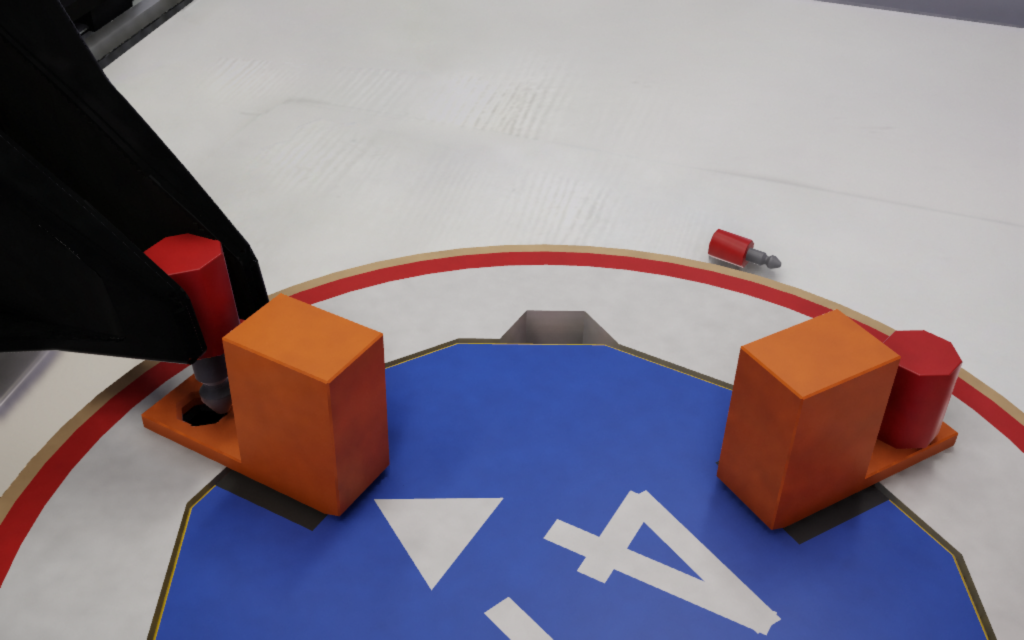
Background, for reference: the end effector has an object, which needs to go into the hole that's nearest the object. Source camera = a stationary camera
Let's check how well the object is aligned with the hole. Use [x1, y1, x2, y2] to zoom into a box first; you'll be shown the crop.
[100, 230, 330, 460]
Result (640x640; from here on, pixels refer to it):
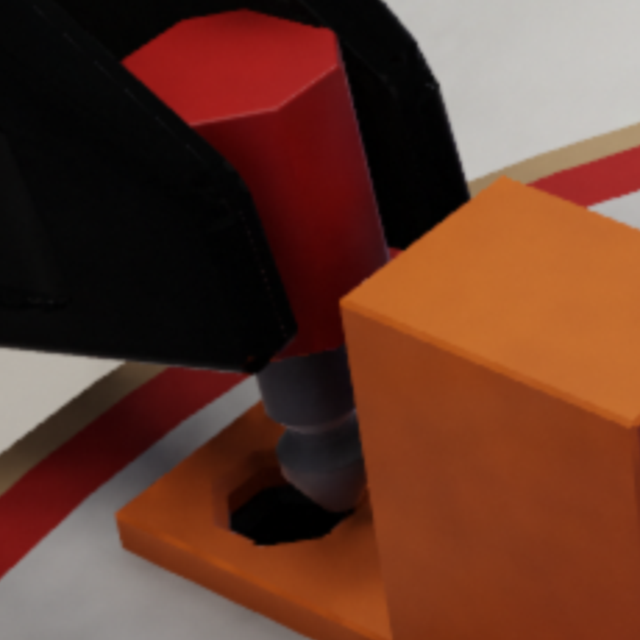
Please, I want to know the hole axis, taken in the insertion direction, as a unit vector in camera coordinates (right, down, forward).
[-0.02, 0.79, 0.61]
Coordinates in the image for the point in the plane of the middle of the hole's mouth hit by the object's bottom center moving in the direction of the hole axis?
[345, 519]
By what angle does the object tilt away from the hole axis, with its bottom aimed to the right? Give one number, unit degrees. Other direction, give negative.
4
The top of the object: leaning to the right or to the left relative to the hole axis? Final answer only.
Left
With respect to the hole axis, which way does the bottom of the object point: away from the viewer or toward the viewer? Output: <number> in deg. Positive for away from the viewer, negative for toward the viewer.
-4
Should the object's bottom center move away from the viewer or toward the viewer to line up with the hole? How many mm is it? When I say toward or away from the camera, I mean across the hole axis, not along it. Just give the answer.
Away, 3.4 mm
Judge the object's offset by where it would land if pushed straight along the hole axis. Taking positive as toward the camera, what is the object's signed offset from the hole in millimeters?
+3.4 mm
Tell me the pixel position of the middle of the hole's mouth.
[289, 493]
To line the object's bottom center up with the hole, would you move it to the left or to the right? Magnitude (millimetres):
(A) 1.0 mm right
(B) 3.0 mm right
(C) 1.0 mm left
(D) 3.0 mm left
D
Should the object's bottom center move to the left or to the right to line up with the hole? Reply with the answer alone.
Left
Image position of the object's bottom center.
[342, 502]
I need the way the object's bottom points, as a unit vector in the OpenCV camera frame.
[0.06, 0.82, 0.57]
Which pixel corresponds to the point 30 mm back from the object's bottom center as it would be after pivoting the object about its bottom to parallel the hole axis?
[273, 97]
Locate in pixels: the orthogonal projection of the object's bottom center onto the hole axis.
[286, 476]
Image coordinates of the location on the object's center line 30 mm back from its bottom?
[233, 84]
